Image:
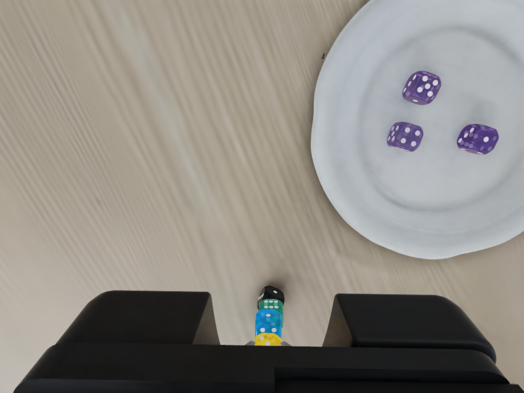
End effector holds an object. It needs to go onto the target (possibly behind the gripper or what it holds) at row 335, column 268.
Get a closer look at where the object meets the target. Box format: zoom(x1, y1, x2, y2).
zoom(200, 290, 300, 390)
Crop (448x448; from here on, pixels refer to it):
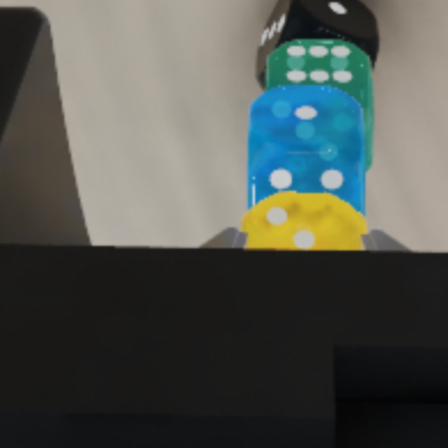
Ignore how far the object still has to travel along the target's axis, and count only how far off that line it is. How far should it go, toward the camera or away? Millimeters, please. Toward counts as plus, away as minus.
+2 mm
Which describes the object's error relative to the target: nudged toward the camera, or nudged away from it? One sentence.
It's nudged away from the camera.
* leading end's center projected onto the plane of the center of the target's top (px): (302, 215)
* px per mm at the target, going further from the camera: 7.6
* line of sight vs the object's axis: 50 degrees
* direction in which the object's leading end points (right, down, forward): [0.02, -0.40, 0.91]
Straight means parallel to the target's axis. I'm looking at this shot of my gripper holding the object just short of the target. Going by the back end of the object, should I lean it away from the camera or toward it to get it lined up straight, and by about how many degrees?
Toward the camera, 13°
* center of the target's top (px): (306, 202)
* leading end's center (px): (303, 230)
